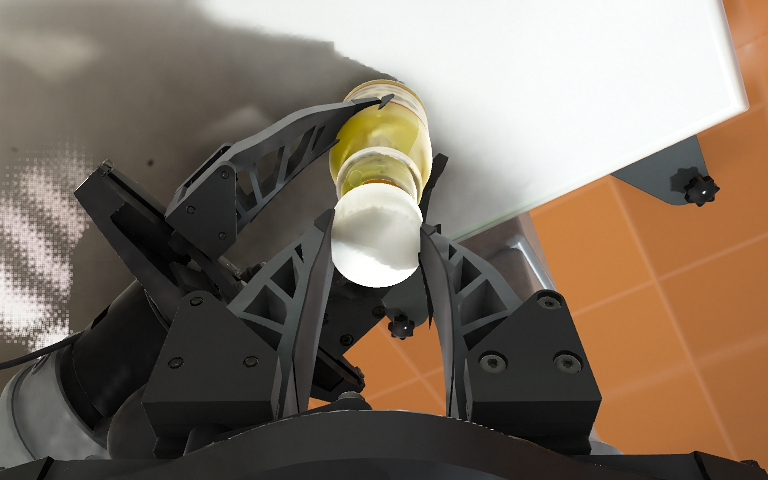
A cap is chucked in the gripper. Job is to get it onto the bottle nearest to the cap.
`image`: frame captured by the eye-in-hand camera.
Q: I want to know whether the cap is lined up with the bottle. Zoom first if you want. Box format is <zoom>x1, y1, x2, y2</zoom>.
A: <zoom>300, 160, 450, 310</zoom>
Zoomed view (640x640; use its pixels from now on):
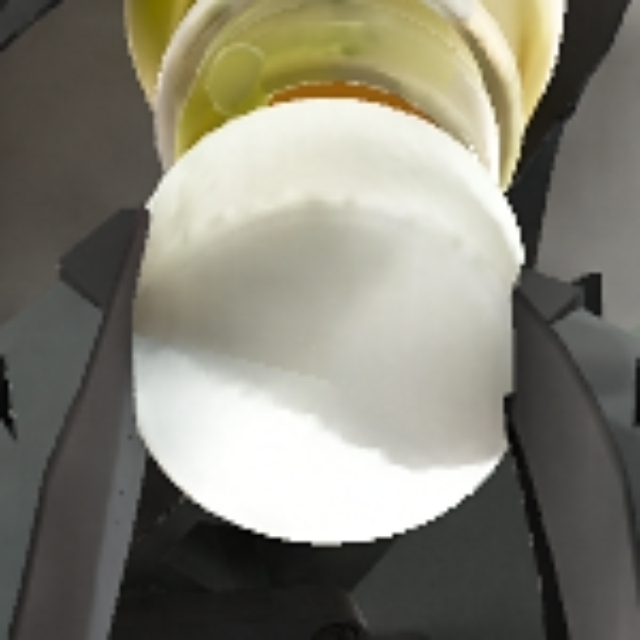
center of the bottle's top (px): (326, 198)
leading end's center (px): (328, 273)
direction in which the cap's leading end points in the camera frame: [0.00, -0.50, 0.86]
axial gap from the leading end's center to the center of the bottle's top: 0.007 m
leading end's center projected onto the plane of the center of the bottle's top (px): (330, 230)
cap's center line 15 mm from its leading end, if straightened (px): (323, 378)
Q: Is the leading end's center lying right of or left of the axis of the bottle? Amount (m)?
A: 0.000 m
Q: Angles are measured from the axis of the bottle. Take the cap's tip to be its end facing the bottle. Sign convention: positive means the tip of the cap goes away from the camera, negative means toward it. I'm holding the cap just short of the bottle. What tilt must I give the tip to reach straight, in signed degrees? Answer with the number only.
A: -3.0
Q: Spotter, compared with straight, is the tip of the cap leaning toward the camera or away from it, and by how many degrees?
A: Away from the camera, 3.0°
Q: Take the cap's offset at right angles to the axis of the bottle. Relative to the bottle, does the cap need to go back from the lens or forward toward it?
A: Forward toward the lens, 3 mm.
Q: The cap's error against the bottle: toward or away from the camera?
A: Away
